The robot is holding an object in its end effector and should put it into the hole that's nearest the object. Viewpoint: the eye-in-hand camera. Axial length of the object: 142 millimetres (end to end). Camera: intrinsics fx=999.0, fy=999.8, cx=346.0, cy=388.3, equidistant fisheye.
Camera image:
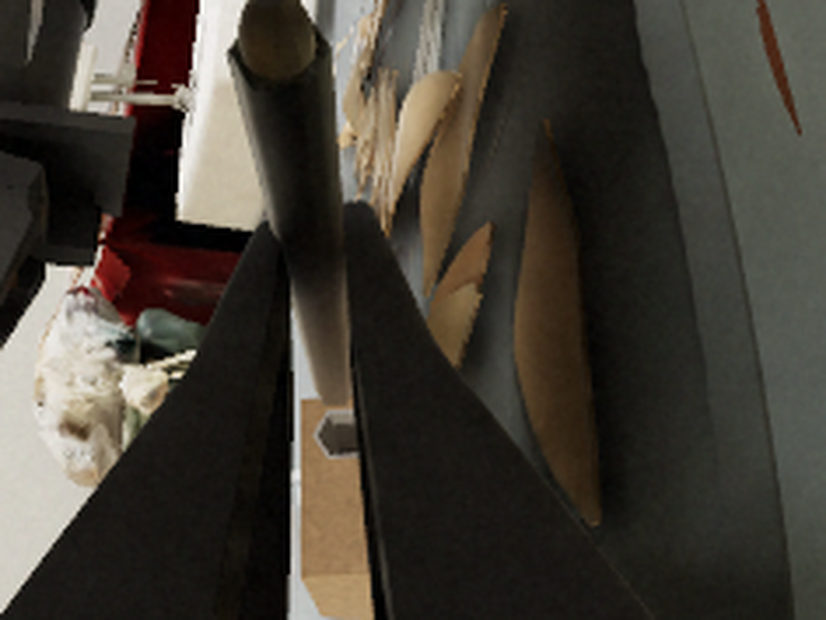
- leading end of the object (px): [334, 388]
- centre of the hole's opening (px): [342, 433]
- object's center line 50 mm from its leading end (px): [324, 323]
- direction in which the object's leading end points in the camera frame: [0.02, 0.21, 0.98]
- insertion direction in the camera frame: [0.12, 0.48, 0.87]
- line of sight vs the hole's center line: 27 deg
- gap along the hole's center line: 28.8 mm
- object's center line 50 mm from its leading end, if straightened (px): [296, 246]
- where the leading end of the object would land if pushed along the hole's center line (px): [350, 446]

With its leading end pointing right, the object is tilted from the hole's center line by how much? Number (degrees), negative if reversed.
-1

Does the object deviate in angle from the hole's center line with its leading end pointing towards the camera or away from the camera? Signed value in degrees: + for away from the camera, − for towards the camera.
17

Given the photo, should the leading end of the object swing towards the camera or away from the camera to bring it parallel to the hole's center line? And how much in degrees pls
towards, 17 deg

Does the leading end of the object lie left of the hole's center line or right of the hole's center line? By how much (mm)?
right, 1.1 mm

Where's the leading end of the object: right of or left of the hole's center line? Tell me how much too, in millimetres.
right, 1.1 mm

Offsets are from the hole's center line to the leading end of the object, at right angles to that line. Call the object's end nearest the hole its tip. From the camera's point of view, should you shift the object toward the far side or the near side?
The far side

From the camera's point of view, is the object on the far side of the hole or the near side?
The near side
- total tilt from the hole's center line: 18 deg
